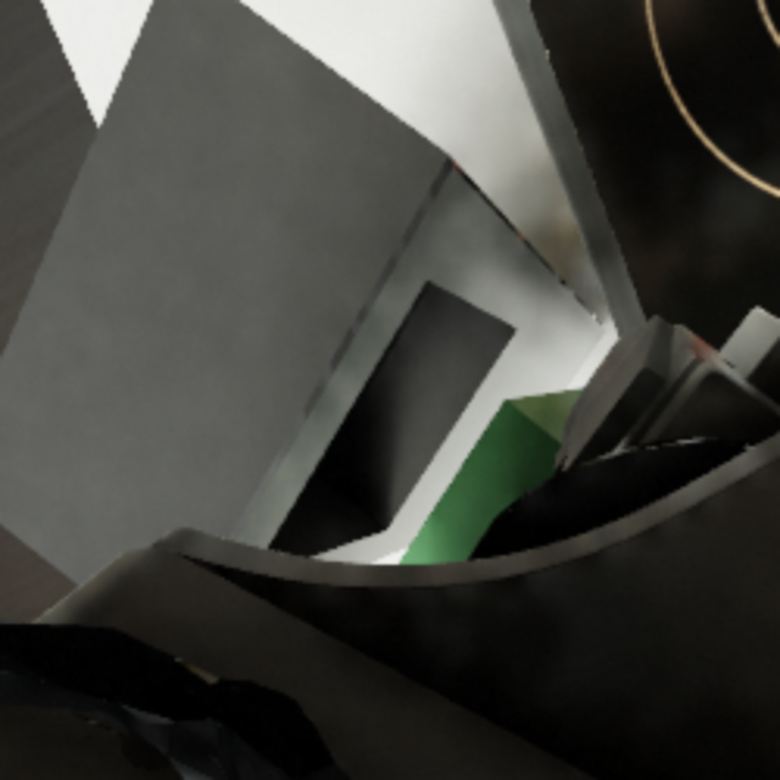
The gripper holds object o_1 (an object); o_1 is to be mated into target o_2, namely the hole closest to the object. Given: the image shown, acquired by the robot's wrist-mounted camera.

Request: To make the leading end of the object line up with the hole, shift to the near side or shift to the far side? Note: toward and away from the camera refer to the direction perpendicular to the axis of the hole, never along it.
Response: near side

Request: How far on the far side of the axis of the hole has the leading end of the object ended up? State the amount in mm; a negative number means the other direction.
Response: 3.8

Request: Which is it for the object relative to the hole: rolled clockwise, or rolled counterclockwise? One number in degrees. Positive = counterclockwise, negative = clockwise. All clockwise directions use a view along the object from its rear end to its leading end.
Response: 7.1

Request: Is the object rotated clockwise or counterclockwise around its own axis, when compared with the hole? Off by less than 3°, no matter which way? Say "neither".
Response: counterclockwise

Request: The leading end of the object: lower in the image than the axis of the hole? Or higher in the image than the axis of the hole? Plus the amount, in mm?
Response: lower, 0.5 mm

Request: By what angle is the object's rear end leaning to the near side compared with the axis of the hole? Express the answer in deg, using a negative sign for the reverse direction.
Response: 1.3
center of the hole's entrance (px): [401, 436]
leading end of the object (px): [478, 499]
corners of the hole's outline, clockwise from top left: [427, 279], [517, 328], [386, 530], [248, 579]
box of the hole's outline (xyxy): [248, 279, 517, 579]
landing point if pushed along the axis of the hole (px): [406, 444]
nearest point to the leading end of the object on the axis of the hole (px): [477, 493]
